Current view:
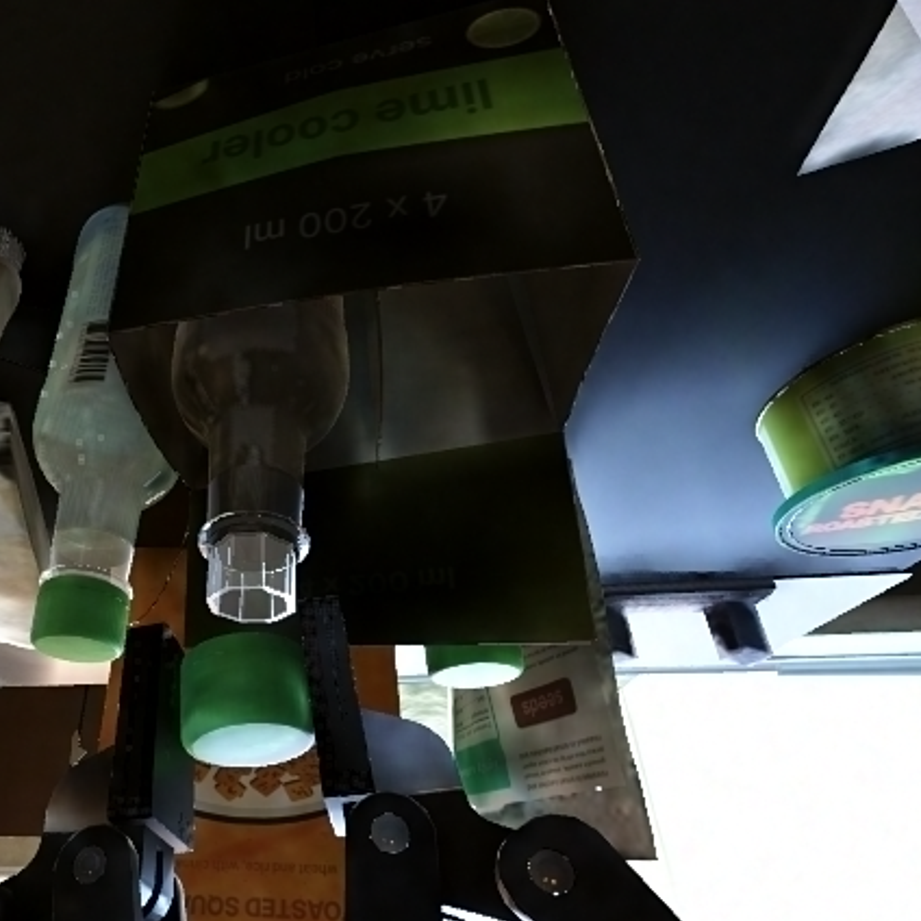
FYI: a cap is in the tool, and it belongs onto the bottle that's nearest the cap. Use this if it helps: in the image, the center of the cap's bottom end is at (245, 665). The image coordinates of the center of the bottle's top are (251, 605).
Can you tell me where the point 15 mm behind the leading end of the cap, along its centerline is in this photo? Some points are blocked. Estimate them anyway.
(249, 736)
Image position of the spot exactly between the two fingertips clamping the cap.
(242, 638)
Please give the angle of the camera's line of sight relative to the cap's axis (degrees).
61°
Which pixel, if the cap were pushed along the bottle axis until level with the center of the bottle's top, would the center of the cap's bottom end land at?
(248, 588)
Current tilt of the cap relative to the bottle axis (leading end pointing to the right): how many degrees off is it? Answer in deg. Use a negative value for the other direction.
-5
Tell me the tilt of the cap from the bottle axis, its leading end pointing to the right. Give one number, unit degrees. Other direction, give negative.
-5
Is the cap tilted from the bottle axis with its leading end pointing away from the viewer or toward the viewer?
Away
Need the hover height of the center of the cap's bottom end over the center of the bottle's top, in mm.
17.4 mm
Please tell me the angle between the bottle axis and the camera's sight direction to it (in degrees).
65°
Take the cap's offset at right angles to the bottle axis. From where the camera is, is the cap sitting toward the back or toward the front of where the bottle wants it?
front
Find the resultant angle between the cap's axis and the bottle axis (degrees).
11°
